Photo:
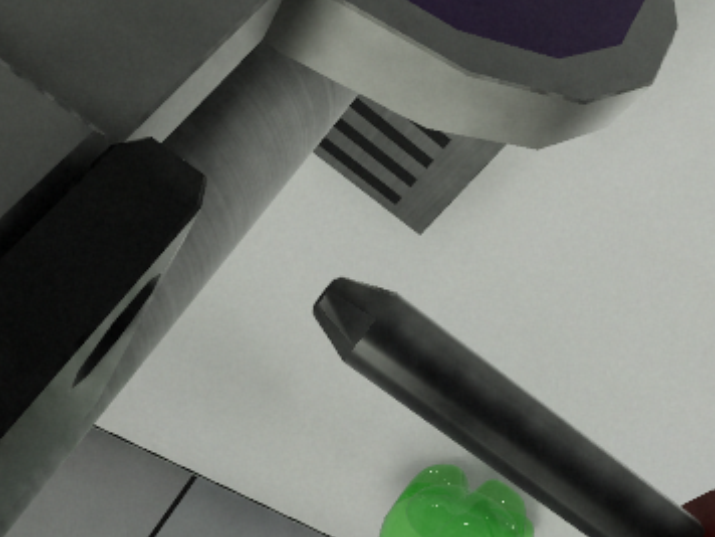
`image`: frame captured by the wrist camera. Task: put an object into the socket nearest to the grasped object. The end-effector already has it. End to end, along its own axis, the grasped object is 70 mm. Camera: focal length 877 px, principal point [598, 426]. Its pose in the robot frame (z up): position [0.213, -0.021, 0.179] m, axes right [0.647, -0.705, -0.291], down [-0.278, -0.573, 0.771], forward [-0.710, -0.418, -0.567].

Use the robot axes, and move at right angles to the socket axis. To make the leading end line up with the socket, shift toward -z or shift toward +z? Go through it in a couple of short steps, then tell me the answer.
Move toward the bottom of the picture ≈ 10.0 mm, along [-0.50, -0.03, 0.87]
Move away from the viewer ≈ 0.5 mm, along [-0.87, -0.06, -0.50]
z: 10.0 × 0.87 + 0.5 × -0.5 = 8.4 mm
Answer: +z
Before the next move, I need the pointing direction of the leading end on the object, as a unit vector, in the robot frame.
[-0.15, 0.99, -0.08]
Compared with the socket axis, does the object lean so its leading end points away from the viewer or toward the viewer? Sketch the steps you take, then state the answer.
If it were straight, the object would be seen about 93° from end-on
It's seen about 86° from end-on
Its back end leans 93 - 86 = 7° toward the viewer, so its leading end points away from the viewer
Answer: Away
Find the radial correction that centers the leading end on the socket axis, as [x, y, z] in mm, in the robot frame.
[-5.4, -0.3, 8.4]
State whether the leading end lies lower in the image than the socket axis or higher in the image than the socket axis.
Higher
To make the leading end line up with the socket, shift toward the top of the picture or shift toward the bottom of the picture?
Down
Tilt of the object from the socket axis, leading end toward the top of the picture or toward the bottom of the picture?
Up
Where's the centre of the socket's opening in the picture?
[112, 326]
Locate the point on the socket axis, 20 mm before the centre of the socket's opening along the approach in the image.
[365, 485]
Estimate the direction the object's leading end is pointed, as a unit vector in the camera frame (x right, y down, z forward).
[-0.77, -0.58, -0.26]
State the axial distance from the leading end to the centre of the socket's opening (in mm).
9.5
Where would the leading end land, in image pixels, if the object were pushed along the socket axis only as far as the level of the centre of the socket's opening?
[202, 206]
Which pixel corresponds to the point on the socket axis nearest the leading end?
[239, 406]
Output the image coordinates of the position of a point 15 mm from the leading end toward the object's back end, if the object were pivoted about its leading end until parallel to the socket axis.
[489, 410]
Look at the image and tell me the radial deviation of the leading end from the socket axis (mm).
10.0
